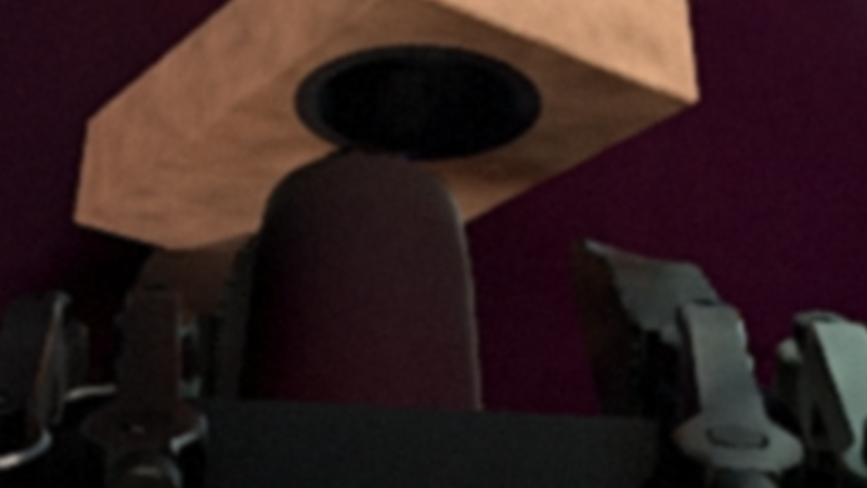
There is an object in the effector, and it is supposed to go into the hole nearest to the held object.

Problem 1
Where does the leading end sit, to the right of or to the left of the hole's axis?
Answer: Left
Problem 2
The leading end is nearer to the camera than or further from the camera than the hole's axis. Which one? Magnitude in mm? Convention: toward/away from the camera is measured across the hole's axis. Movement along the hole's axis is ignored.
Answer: 6 mm further
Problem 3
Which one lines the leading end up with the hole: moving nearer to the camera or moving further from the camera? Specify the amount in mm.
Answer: 6 mm nearer
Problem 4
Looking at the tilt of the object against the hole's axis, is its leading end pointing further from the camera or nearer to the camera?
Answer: Further
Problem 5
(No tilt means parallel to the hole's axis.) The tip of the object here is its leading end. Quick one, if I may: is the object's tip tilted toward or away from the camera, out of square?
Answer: Away
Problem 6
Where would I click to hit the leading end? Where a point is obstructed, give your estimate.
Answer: [364, 180]
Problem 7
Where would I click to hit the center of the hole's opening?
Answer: [417, 107]
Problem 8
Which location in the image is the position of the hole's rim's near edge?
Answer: [419, 55]
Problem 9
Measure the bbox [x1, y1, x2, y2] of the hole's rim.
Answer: [315, 55, 520, 152]
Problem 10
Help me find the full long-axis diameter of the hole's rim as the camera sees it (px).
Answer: 206
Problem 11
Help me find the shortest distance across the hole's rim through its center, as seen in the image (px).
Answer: 97
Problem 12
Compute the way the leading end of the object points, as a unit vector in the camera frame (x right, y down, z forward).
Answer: [0.04, -0.62, 0.79]
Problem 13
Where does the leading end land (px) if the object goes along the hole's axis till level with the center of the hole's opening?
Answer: [365, 121]
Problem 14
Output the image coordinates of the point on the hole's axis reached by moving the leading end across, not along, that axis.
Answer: [416, 166]
